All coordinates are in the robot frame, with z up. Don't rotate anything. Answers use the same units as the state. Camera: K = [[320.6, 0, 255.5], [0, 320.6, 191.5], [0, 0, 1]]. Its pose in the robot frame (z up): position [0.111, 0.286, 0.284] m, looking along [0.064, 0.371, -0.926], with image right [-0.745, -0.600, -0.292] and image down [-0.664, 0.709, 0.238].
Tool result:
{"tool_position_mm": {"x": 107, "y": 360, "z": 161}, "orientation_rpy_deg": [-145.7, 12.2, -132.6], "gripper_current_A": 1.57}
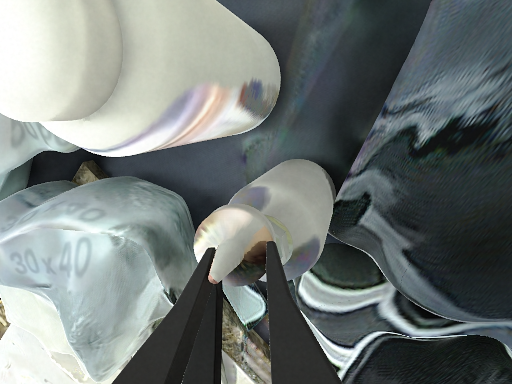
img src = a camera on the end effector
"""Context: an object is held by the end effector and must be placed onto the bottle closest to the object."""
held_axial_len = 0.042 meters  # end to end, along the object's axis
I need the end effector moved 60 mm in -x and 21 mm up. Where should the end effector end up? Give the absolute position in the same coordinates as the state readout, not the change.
{"x": 47, "y": 360, "z": 182}
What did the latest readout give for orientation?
[-145.7, 12.2, -132.6]
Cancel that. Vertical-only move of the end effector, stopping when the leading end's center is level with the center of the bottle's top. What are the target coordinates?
{"x": 107, "y": 360, "z": 146}
